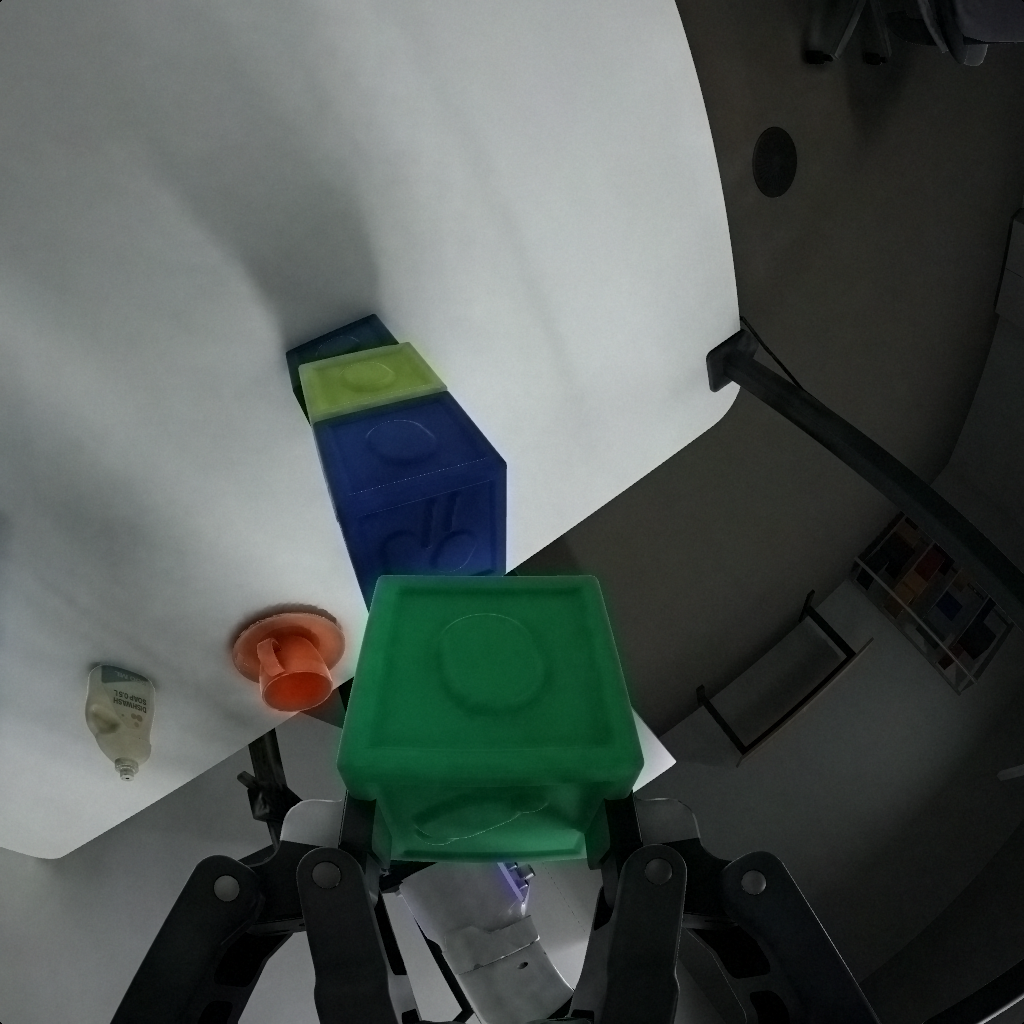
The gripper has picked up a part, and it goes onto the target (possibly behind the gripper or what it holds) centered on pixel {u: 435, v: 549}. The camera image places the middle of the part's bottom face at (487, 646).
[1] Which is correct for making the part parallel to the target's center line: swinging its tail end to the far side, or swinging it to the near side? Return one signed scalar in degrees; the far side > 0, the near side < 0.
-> 16
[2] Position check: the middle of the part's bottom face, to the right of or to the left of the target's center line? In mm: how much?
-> 0 mm
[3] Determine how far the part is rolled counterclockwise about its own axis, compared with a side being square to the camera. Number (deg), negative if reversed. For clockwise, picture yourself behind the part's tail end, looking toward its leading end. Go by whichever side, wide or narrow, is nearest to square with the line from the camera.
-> 0
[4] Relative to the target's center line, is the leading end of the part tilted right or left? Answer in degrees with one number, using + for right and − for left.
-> 21
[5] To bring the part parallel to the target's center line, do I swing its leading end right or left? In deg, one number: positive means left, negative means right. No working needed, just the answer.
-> 21
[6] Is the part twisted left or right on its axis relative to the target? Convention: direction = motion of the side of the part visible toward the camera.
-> Right
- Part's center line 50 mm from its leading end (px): (489, 815)
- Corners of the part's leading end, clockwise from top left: (377, 571), (597, 572), (572, 700), (401, 700)
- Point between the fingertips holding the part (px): (488, 707)
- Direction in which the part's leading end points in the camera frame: [-0.04, -0.54, 0.84]
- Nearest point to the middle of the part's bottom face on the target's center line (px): (487, 646)
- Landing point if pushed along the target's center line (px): (434, 549)
